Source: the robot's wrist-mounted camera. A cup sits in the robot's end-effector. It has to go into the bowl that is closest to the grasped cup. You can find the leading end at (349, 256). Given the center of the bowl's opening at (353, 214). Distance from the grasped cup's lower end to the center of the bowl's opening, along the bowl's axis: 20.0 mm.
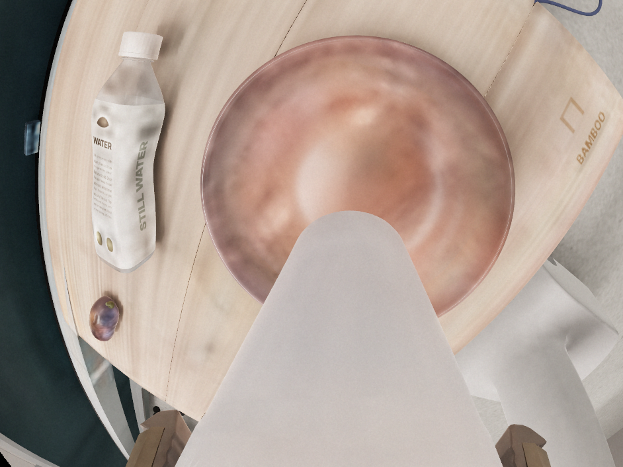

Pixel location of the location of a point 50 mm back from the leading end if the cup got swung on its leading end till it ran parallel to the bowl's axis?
(341, 316)
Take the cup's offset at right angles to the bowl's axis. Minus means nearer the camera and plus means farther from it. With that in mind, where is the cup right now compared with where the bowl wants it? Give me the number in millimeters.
+17.1 mm
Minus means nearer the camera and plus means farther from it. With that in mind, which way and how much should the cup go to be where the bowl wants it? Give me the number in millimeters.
-17.1 mm
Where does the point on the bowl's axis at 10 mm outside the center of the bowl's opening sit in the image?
(352, 221)
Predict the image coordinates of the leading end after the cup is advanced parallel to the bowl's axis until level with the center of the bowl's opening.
(352, 240)
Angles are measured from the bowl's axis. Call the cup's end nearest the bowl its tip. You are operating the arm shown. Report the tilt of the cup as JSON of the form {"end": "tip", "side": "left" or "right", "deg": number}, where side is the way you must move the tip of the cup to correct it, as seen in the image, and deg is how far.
{"end": "tip", "side": "right", "deg": 4.8}
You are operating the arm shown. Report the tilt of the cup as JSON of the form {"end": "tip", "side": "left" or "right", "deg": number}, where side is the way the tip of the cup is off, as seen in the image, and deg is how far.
{"end": "tip", "side": "left", "deg": 4.8}
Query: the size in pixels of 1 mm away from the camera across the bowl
1.6
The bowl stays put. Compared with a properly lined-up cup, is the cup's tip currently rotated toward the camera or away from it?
The tip is rotated 11.1° toward the camera.
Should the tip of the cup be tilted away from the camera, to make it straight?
Yes
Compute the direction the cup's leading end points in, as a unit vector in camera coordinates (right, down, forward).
[0.06, -0.54, 0.84]
